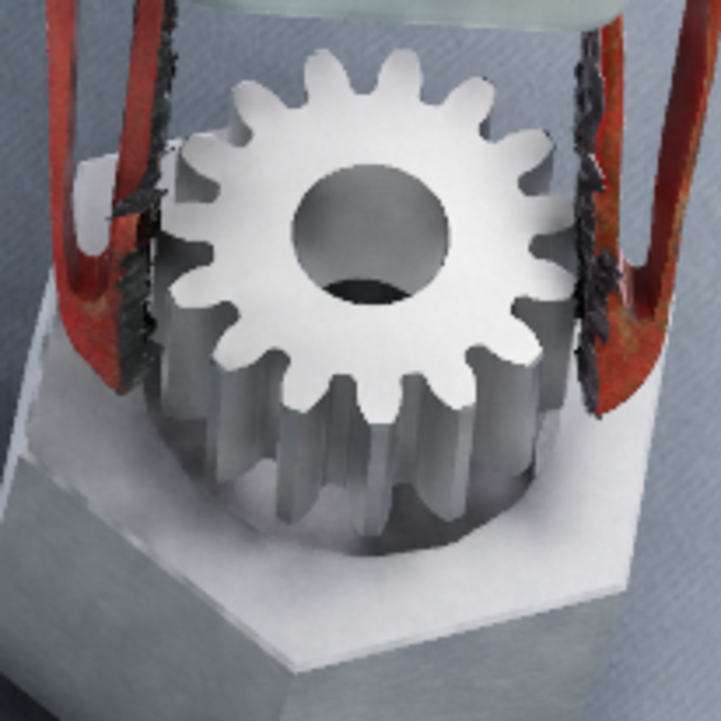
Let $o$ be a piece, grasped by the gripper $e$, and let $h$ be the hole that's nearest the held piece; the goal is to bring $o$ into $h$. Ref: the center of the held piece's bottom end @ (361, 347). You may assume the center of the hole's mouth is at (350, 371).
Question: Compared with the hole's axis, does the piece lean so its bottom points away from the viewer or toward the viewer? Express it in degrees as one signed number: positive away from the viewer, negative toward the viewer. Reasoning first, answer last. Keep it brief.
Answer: If it were straight, the piece would be seen about 33° from end-on
It's seen about 26° from end-on
Its back end leans 33 - 26 = 7° toward the viewer, so its bottom points away from the viewer
=> 7

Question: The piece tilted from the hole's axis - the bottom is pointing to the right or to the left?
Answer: Right

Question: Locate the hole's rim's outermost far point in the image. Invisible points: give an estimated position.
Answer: (404, 200)

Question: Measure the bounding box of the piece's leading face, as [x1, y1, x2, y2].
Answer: [151, 162, 569, 538]

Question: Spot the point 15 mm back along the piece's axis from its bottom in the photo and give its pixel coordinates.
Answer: (366, 281)

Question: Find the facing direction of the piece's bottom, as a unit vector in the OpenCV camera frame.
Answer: [0.02, 0.48, 0.88]

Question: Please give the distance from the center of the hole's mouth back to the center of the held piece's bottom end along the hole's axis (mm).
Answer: 4.0

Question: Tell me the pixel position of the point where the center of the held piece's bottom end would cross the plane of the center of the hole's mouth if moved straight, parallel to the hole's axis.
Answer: (354, 367)

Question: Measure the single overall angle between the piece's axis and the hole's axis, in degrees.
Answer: 9
